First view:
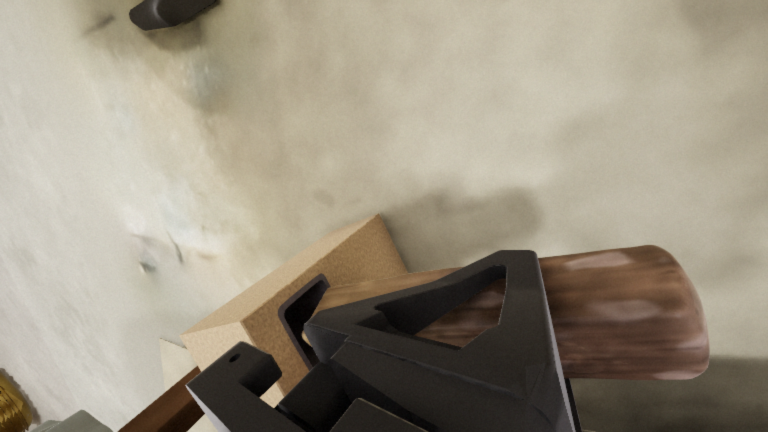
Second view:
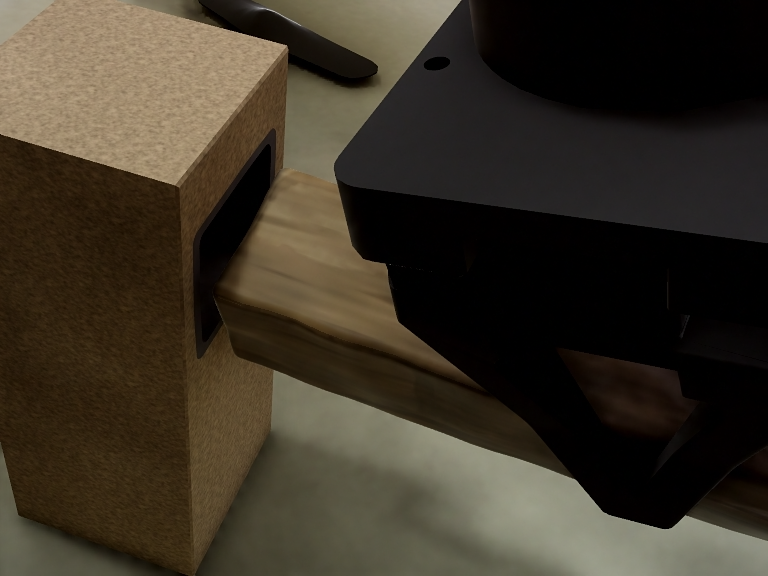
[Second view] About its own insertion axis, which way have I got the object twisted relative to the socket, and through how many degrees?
Counterclockwise, through 18 degrees.
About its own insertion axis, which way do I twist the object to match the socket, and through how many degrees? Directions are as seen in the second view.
Clockwise, through 18 degrees.
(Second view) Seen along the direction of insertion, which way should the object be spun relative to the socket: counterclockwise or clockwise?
It should be spun clockwise.
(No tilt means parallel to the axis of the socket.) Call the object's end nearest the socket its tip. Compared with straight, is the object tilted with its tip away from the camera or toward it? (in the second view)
It's tilted with its tip away from the camera.
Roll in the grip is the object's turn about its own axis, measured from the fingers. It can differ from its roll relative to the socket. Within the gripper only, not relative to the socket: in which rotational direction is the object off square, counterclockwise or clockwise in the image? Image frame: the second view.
Counterclockwise
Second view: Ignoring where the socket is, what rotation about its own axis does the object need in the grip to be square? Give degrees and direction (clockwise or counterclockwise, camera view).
13° clockwise
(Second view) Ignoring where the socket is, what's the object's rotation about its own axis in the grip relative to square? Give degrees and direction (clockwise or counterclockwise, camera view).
13° counterclockwise
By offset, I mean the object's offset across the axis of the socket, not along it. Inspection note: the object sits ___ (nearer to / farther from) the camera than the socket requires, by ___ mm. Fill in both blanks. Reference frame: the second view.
Nearer to, 3.2 mm
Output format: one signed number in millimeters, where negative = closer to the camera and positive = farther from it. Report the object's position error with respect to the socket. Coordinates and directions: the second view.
-3.2
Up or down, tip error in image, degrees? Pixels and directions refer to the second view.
Up 2°
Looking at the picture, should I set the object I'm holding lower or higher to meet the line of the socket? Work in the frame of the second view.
higher
